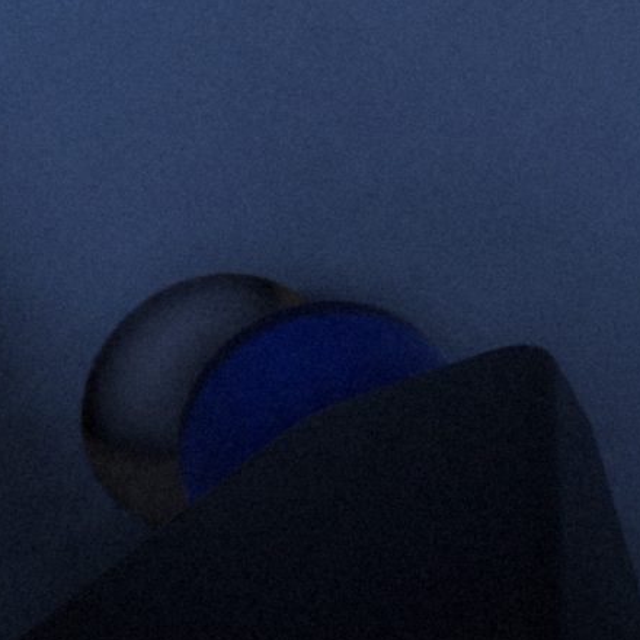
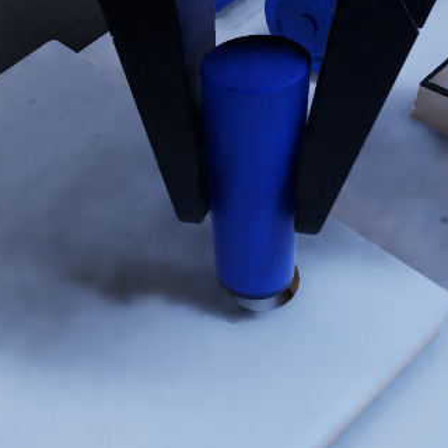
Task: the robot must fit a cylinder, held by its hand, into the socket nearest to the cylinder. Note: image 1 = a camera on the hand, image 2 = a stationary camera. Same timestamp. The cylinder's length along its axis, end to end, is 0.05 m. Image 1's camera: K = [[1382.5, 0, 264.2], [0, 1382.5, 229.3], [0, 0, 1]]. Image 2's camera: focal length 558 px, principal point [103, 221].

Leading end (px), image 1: [320, 434]
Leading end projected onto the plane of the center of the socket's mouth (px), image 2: [254, 290]
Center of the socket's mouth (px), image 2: [259, 276]
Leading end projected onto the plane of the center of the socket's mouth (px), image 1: [273, 383]
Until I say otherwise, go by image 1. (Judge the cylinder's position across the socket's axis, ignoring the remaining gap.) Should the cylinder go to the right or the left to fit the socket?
It should go to the left.
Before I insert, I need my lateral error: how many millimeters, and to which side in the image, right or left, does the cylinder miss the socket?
3 mm, right
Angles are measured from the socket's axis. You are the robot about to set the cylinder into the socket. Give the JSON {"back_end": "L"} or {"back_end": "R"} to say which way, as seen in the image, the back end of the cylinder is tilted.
{"back_end": "L"}
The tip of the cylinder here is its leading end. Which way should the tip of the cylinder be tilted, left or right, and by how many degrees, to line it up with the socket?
Left, 7 degrees
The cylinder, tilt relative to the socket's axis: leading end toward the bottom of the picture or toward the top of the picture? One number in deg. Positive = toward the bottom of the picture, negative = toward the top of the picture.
-4
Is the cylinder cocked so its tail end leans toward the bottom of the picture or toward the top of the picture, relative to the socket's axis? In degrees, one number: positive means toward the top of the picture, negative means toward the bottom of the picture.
-4
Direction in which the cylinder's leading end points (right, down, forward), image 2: [0.19, 0.69, 0.70]
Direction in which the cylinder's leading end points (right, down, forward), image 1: [-0.17, -0.30, 0.94]
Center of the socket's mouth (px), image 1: [220, 408]
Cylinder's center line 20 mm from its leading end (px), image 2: [254, 203]
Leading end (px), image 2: [253, 270]
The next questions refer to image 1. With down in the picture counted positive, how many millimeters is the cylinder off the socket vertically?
-1 mm
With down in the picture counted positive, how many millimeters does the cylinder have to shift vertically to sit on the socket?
1 mm
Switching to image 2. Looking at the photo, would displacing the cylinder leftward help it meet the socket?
No
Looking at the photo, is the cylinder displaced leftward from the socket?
Yes
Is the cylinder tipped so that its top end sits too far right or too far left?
right
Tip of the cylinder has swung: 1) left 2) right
1
